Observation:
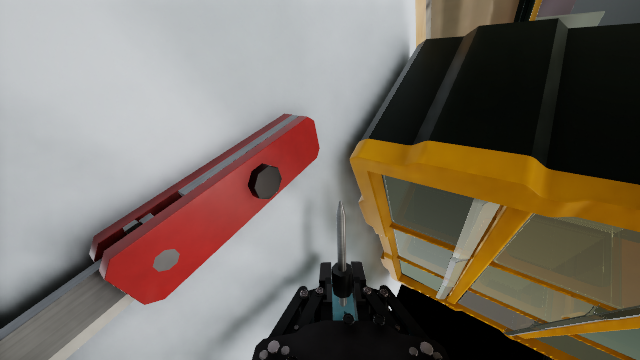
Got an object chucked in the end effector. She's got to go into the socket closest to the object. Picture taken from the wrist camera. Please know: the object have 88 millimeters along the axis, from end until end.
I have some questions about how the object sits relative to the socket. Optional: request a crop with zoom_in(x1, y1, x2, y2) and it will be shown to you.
zoom_in(270, 230, 400, 360)
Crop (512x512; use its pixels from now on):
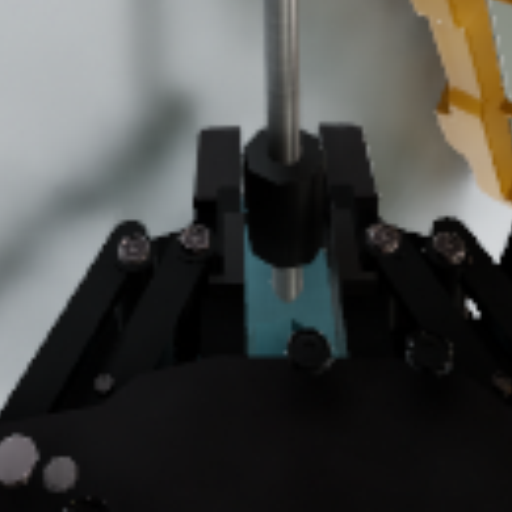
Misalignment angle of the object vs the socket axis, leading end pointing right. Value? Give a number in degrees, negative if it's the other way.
1
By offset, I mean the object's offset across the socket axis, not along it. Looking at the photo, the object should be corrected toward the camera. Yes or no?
Yes
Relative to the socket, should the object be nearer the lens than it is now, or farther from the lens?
Nearer
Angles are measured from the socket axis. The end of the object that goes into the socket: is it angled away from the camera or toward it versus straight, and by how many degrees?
Toward the camera, 9°
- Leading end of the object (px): (287,296)
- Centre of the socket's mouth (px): (283,366)
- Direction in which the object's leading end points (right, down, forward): [0.05, 0.93, 0.36]
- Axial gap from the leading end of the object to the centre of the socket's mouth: 1.24 cm
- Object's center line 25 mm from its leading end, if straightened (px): (286,212)
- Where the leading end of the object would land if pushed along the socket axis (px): (287,333)
